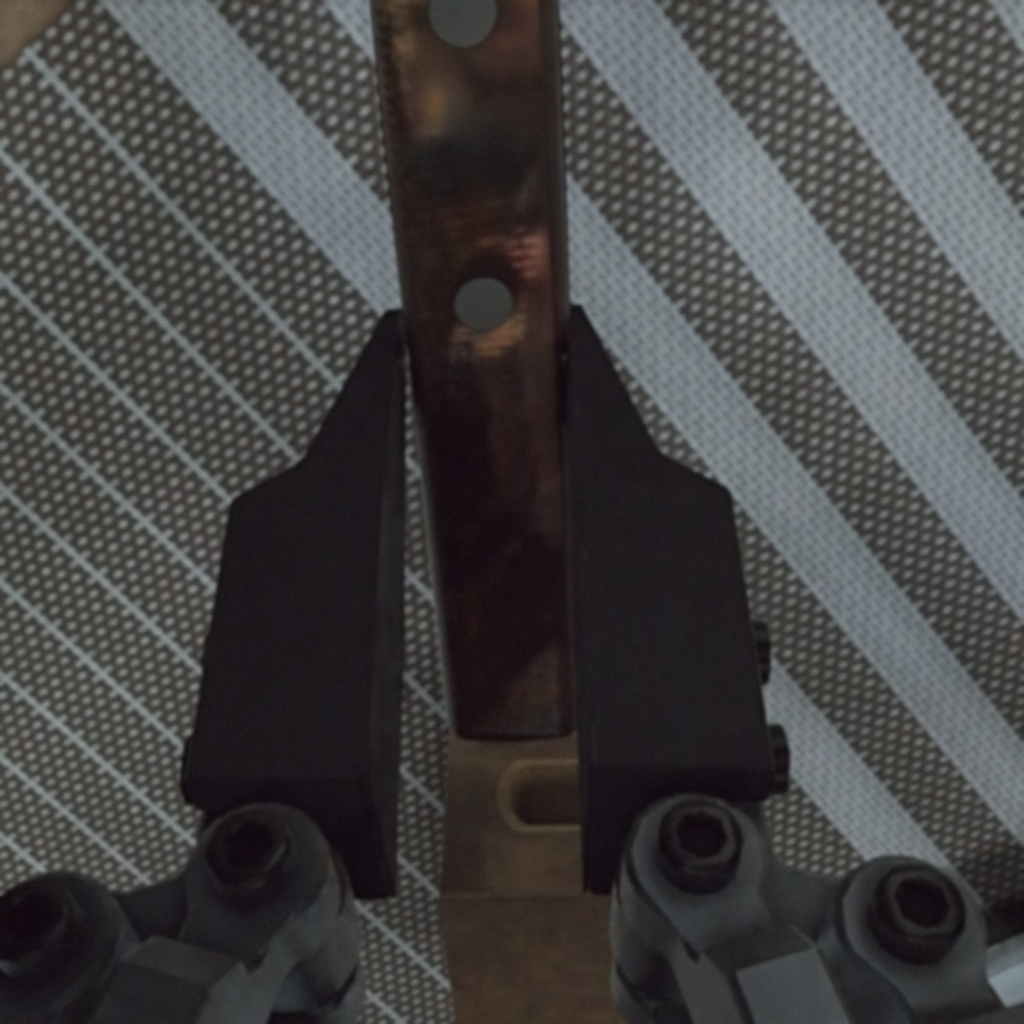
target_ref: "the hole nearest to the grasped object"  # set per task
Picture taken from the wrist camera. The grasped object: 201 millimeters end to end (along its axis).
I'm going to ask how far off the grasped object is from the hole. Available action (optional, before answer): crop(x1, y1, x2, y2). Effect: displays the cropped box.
crop(210, 300, 790, 880)
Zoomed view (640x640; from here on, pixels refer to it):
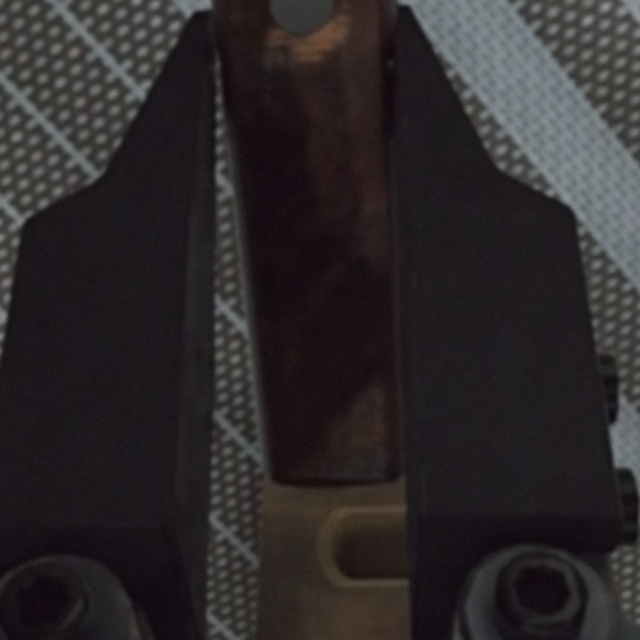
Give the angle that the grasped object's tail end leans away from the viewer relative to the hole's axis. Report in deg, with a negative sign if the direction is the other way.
0
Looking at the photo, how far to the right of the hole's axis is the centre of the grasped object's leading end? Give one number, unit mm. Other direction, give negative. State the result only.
-8.1
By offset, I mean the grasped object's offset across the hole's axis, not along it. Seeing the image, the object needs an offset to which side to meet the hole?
The right
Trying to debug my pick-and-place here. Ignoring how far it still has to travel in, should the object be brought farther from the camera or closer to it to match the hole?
Closer
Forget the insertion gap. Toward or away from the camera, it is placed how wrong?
Too far away from the camera
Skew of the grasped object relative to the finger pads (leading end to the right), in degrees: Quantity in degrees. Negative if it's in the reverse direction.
1
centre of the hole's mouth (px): (406, 544)
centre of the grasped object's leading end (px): (337, 465)
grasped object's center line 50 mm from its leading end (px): (313, 107)
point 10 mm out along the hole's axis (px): (405, 489)
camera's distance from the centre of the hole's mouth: 17.0 cm
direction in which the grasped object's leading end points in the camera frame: [0.05, 0.80, 0.60]
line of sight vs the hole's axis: 40°
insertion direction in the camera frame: [0.04, 0.80, 0.60]
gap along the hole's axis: 13.2 mm
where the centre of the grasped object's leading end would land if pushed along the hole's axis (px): (341, 539)
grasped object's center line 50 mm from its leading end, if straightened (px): (317, 105)
